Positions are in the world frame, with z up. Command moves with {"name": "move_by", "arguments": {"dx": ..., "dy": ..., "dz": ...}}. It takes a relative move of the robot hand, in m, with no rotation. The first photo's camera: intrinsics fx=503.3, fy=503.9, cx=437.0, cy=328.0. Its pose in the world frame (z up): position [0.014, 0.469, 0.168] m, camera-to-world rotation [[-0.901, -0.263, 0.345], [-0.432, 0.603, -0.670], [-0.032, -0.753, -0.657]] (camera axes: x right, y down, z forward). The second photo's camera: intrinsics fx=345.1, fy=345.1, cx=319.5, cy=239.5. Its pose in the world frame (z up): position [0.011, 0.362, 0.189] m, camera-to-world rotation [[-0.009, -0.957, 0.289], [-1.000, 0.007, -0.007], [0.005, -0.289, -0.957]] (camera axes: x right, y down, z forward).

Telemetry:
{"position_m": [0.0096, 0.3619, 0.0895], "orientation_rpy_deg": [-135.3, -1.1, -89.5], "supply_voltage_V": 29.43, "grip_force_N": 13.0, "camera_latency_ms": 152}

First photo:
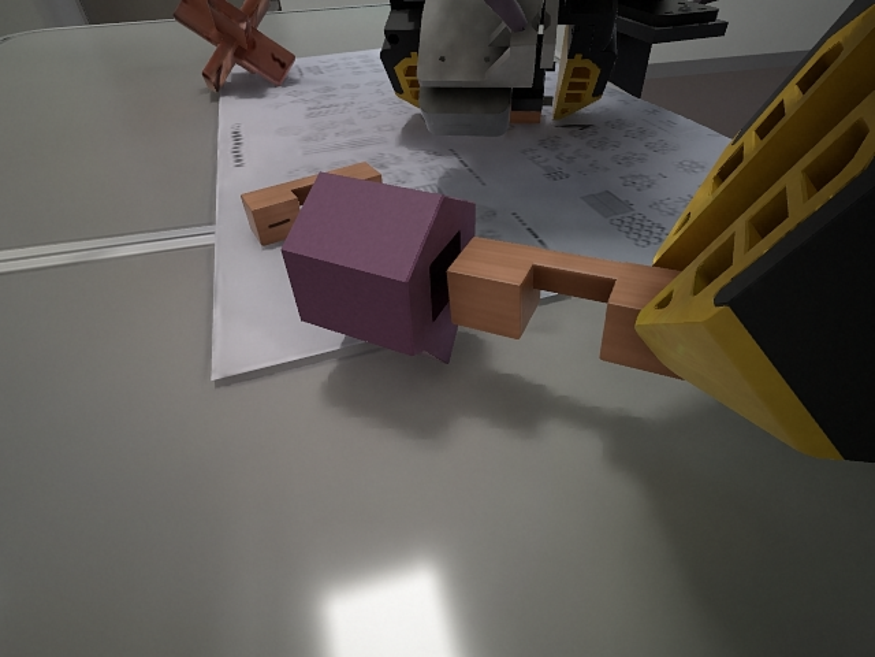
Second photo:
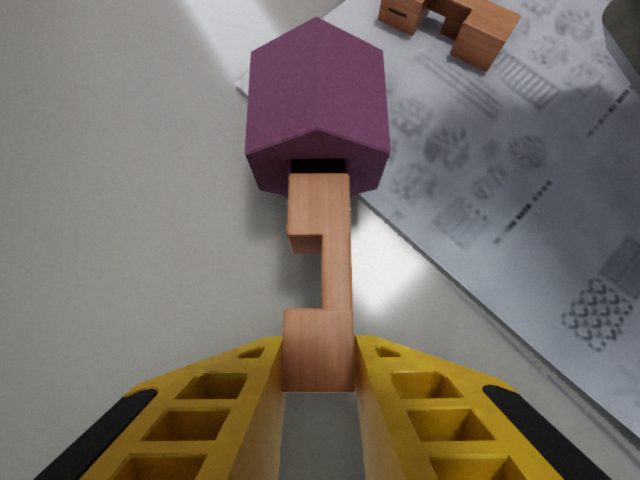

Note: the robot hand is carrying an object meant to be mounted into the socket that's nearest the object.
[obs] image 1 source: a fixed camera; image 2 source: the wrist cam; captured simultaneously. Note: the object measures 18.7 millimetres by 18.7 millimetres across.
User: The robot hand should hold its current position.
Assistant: {"name": "move_by", "arguments": {"dx": 0.0000, "dy": 0.0000, "dz": 0.0000}}
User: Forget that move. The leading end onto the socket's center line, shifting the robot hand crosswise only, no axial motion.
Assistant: {"name": "move_by", "arguments": {"dx": 0.0000, "dy": 0.0004, "dz": 0.0002}}
